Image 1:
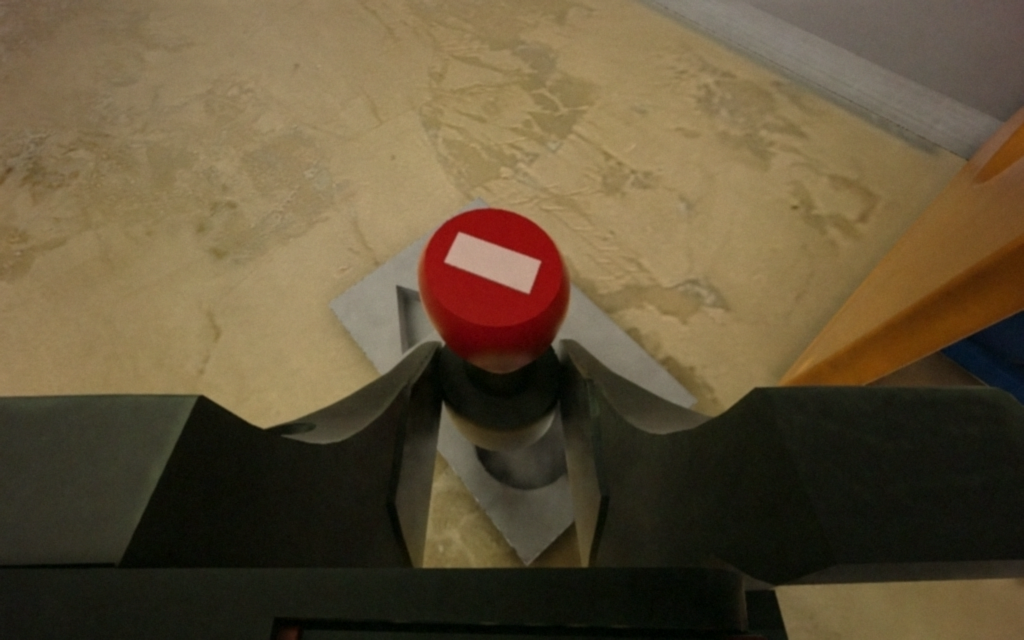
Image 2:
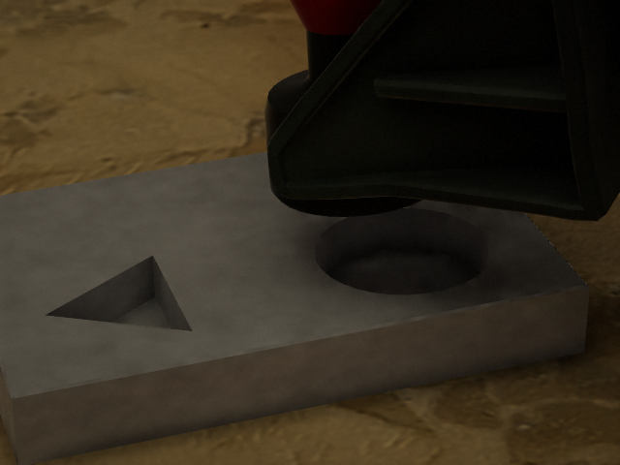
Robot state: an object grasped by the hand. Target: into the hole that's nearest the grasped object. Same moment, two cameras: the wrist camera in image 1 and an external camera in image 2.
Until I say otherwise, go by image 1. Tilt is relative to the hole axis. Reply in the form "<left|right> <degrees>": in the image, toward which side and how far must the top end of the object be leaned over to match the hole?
left 3

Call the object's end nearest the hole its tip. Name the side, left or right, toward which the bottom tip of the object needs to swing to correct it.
right

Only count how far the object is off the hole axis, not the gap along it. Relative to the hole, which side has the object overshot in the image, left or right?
Left

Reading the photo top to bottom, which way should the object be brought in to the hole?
Toward the bottom

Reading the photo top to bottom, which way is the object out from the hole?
Toward the top

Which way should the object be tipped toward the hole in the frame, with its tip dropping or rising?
rising
